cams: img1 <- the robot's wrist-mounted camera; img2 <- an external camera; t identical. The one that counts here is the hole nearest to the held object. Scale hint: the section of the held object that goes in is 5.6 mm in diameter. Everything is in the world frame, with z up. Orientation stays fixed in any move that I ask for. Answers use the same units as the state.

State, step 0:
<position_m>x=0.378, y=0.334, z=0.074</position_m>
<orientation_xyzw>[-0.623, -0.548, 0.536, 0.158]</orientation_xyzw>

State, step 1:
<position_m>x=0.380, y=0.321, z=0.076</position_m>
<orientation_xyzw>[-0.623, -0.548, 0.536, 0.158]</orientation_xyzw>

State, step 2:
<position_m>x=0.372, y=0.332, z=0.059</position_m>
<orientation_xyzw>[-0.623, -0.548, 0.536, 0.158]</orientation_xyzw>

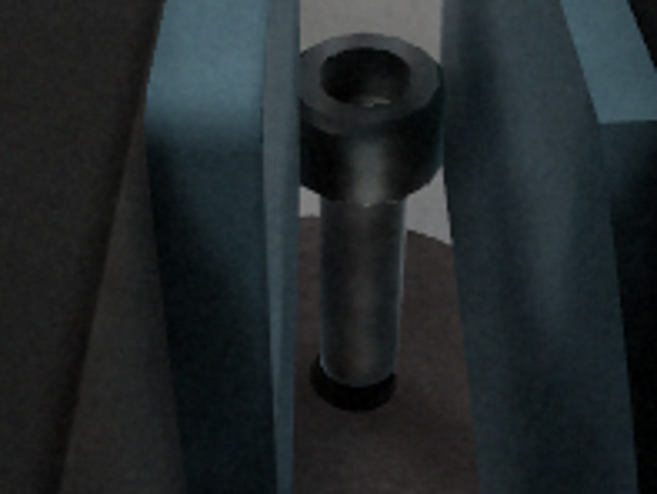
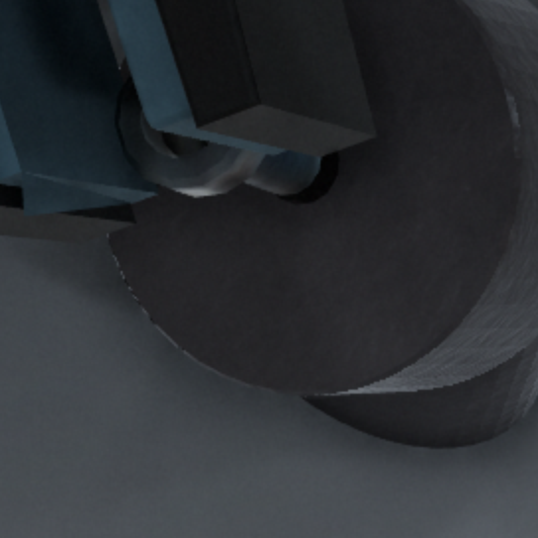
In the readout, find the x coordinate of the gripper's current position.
0.372 m
